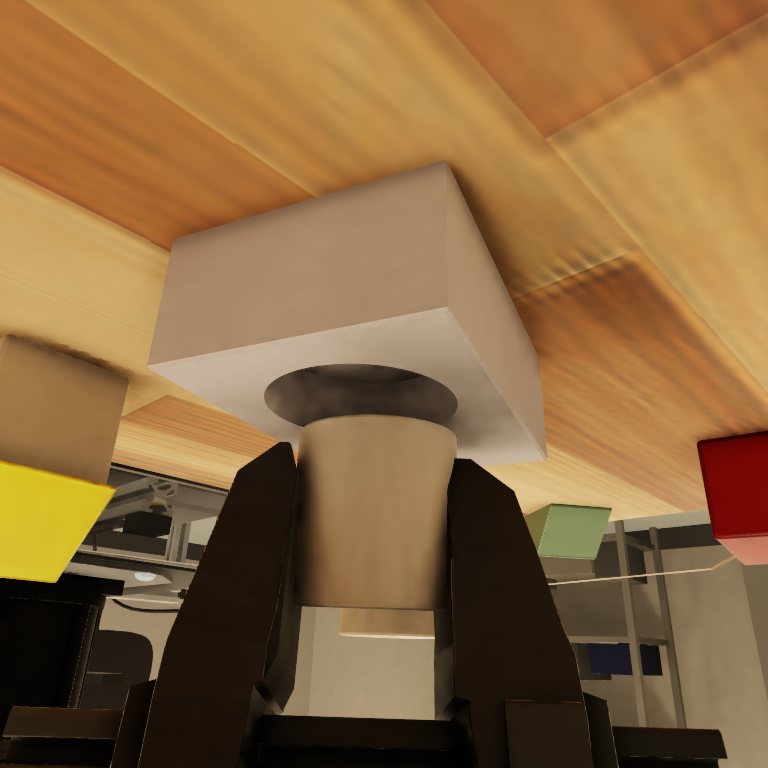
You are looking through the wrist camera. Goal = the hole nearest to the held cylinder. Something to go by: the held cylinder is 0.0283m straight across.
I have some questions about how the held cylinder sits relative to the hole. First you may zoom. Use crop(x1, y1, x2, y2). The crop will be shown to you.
crop(200, 330, 550, 680)
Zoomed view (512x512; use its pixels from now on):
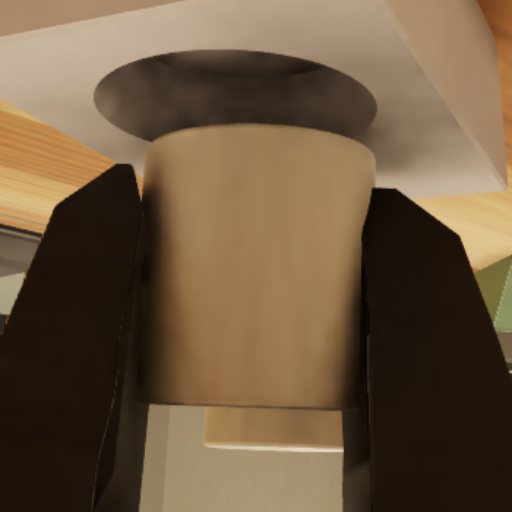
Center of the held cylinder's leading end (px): [260, 155]
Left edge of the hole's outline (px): [94, 104]
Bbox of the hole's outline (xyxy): [94, 49, 376, 156]
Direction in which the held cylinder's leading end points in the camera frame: [0.03, -0.94, 0.34]
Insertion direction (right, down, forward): [0.03, -0.91, 0.40]
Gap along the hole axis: 2.2 mm
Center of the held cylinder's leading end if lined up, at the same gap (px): [234, 128]
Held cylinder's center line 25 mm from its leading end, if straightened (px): [252, 365]
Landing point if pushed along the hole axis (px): [261, 138]

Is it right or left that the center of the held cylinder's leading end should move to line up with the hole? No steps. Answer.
Left

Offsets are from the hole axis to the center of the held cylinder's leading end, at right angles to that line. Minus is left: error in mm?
3.2 mm

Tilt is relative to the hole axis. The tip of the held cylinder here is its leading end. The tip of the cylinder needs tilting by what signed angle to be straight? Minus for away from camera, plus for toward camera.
-4°

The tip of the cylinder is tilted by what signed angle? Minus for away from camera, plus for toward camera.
+4°

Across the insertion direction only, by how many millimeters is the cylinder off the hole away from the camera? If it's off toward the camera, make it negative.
+9.1 mm

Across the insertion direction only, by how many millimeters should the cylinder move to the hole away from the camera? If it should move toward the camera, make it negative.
-9.1 mm
